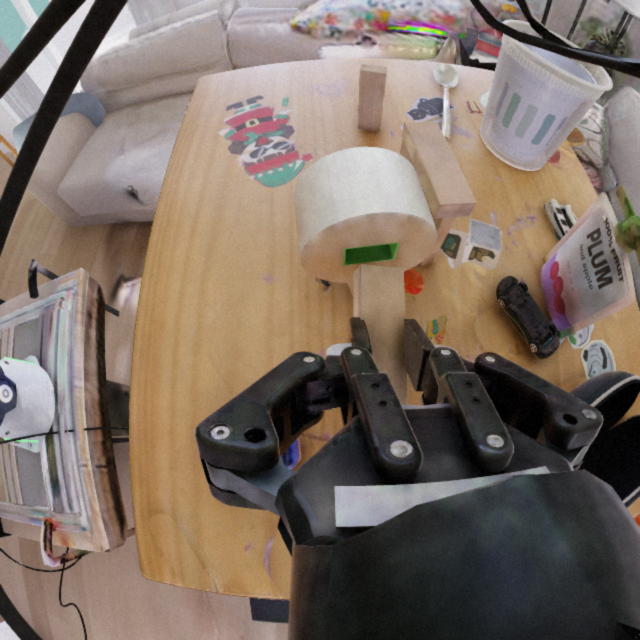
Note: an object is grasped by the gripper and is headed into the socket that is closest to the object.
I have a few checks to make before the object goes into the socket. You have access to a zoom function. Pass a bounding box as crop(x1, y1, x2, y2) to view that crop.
crop(260, 220, 480, 440)
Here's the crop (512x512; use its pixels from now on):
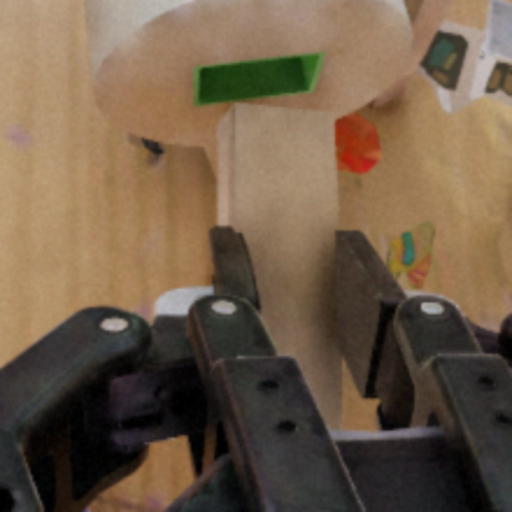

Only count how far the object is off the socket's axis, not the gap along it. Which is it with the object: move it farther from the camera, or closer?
Move it farther from the camera, 2.9 mm.

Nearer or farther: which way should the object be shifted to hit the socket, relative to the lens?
Farther

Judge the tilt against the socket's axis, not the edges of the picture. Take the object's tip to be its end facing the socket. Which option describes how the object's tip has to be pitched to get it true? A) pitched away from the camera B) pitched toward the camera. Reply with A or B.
A

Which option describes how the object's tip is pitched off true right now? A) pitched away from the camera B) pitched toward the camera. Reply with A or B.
B

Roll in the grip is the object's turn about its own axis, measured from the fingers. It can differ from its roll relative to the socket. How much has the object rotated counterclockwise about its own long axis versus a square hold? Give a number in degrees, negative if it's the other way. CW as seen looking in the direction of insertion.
-10

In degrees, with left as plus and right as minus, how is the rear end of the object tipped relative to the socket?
+9°

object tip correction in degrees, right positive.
-9

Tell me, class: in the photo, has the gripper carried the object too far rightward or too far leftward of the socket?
It has carried it too far rightward.

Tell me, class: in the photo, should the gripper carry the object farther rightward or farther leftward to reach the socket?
It should carry it farther leftward.

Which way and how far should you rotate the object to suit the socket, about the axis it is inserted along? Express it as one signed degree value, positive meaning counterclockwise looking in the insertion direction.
+13°

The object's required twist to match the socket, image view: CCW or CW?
CCW

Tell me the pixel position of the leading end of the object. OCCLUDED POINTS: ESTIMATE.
(274, 117)

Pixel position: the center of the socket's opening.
(257, 79)

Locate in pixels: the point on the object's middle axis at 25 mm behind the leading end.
(277, 219)

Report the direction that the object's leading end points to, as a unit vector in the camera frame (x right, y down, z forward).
[0.02, -0.97, 0.22]

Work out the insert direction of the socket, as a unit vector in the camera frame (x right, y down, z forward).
[-0.12, -0.95, 0.30]

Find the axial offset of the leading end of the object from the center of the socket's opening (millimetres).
12.4

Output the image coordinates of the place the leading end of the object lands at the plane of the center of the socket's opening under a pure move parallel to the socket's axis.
(265, 72)
